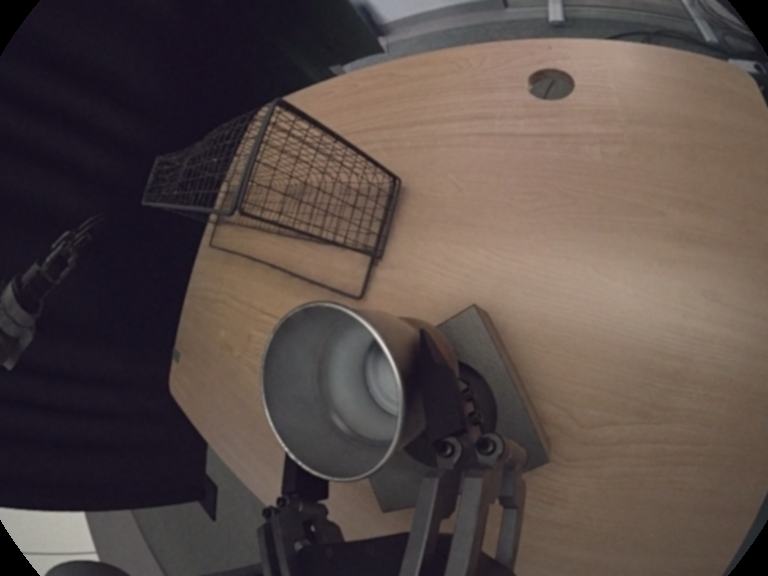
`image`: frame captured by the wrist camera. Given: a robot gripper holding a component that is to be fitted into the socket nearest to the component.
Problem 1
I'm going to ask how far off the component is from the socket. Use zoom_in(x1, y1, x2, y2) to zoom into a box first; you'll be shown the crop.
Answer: zoom_in(250, 160, 570, 480)
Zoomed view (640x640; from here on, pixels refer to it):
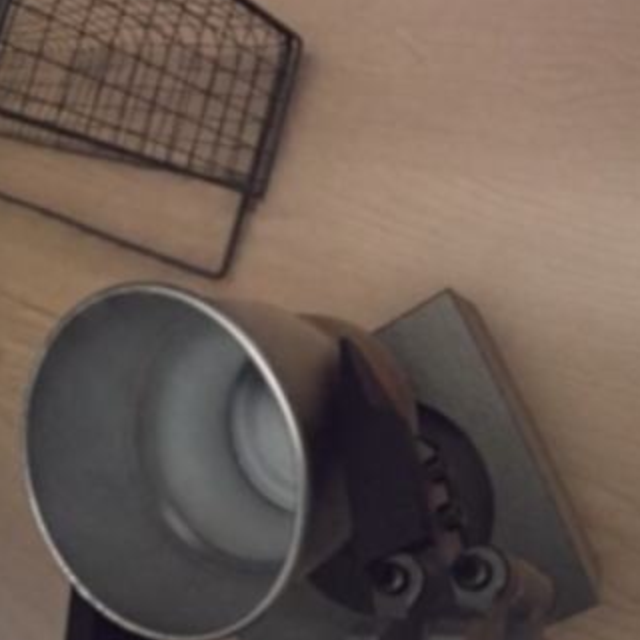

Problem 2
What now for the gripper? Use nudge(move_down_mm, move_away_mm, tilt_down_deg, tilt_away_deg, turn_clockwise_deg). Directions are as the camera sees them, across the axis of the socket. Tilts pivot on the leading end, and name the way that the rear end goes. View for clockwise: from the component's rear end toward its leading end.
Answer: nudge(31.5, -13.8, -7, 0, 0)
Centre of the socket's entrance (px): (380, 509)
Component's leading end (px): (314, 421)
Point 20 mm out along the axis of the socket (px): (354, 519)
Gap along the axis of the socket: 6.8 mm
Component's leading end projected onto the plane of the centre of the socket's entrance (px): (323, 421)
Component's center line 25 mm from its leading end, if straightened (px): (273, 422)
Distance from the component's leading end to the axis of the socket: 34.4 mm
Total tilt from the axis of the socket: 7°
